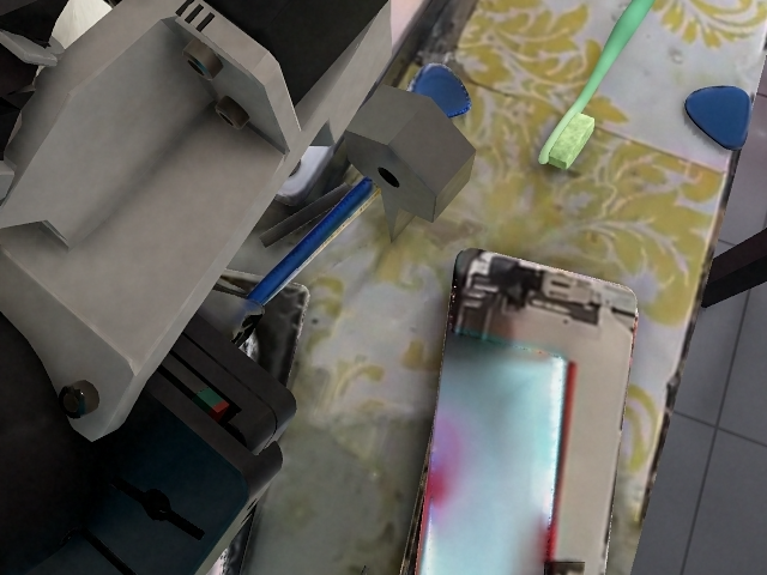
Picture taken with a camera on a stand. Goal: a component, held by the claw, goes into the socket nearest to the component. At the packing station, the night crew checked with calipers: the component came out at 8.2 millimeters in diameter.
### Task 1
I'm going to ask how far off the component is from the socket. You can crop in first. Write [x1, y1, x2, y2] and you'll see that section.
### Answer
[310, 140, 430, 260]
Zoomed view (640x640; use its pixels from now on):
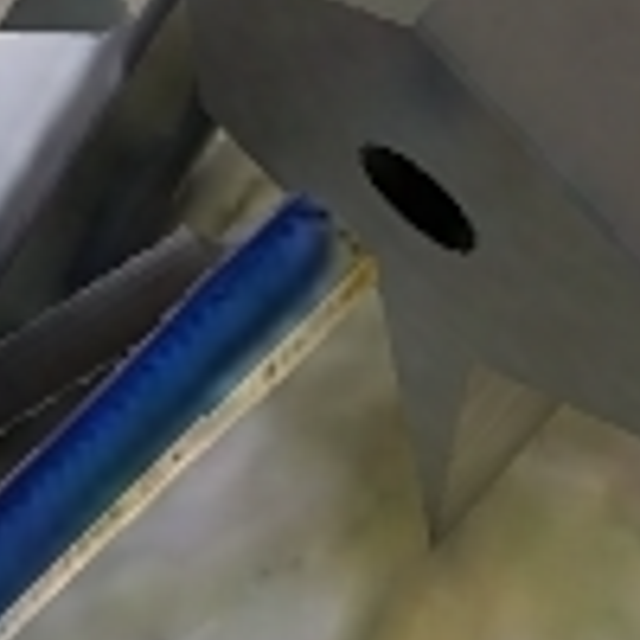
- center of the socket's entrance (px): (418, 199)
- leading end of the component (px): (334, 237)
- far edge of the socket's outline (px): (401, 217)
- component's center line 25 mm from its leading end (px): (71, 496)
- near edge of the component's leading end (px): (346, 223)
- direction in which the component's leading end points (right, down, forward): [0.68, -0.70, 0.20]
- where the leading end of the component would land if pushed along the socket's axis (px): (384, 182)
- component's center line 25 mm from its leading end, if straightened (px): (88, 512)

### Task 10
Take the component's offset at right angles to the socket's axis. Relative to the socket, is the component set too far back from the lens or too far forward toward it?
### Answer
Too far back from the lens, 2.2 mm.

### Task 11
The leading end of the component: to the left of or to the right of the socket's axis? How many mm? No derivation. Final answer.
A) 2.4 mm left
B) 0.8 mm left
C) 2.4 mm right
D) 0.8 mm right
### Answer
A

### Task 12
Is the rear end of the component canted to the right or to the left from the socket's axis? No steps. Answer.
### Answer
left

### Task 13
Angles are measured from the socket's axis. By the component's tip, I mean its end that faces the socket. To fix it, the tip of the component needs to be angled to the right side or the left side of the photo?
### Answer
It needs to be angled to the left side.
